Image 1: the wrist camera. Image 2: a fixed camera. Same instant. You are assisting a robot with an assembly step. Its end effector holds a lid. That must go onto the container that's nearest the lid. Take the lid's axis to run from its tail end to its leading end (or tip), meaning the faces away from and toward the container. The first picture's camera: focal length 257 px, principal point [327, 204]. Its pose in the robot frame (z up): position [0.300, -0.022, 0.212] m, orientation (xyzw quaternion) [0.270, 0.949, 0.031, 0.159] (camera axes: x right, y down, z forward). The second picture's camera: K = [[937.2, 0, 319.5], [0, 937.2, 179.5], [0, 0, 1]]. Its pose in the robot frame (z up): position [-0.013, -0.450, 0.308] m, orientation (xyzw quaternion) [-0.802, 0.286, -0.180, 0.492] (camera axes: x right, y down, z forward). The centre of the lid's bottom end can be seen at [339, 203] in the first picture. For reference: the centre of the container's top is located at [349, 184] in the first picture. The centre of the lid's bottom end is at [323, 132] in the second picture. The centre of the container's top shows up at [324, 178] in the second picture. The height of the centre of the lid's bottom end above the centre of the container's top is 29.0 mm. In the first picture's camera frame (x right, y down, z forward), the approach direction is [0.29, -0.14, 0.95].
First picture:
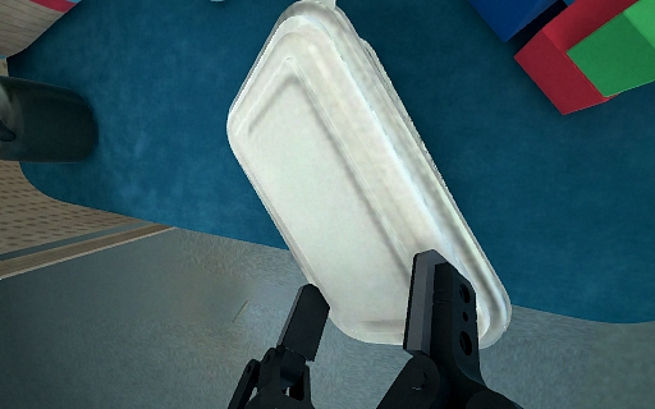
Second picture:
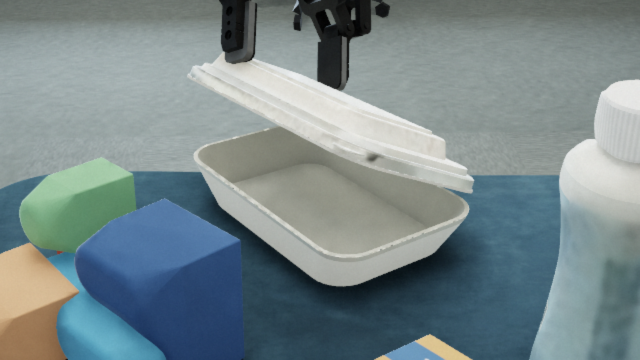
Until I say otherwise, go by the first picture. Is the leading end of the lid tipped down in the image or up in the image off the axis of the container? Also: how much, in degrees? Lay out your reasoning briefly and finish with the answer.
Leading end at [339, 203]
20 mm back along its center line: [318, 216]
If it were straight, that would be at [330, 208]
The difference has a component of 8.8 px down in the image
At about 1.79 px/mm, that's 8.8 / 1.79 = 4.9 mm
Its tail end leans asin(4.9 / 20) = 14° that way, so its leading end points up in the image
Answer: up, 14°

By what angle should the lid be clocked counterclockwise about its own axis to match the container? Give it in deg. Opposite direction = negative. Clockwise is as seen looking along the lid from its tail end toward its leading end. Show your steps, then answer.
Across its leading end, its midline runs from [261, 65] to [415, 339]
Matched to the container, that would run from [262, 64] to [413, 339]
So it's rolled about 0°
Answer: 0

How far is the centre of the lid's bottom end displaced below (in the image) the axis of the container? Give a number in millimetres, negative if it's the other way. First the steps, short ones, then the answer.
Leading end at [339, 203], container at [349, 184]
Gap along the axis ≈ 29.0 mm
Pushed straight on, it lands at [348, 197]
Its miss has a component of 13.1 px down in the image
Scale that way ≈ 1.38 px/mm
Offset = 13.1 / 1.38 = 9.5 mm
Answer: 9.5

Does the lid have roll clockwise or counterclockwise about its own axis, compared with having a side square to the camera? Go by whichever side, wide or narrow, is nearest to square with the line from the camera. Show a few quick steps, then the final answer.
Across its leading end, its midline runs from [261, 65] to [415, 339]
Square to the camera, that would run from [258, 71] to [421, 339]
So it's rolled about 3° clockwise
Answer: clockwise
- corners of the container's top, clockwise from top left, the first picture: [233, 115], [358, 19], [490, 268], [341, 320]
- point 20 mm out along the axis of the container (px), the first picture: [343, 186]
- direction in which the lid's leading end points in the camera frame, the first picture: [0.62, -0.36, 0.70]
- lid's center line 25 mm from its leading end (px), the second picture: [337, 96]
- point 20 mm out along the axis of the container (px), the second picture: [324, 150]
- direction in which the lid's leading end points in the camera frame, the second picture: [-0.35, 0.92, 0.14]
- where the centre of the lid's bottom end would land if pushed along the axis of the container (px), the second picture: [323, 172]

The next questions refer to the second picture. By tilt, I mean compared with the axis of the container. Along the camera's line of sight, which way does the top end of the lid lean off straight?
Away from the camera

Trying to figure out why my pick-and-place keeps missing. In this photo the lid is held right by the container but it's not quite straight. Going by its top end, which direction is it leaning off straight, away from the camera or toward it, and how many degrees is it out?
Away from the camera, 18°

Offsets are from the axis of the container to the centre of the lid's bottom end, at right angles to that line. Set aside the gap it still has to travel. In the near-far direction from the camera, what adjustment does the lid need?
Move it nearer the camera.
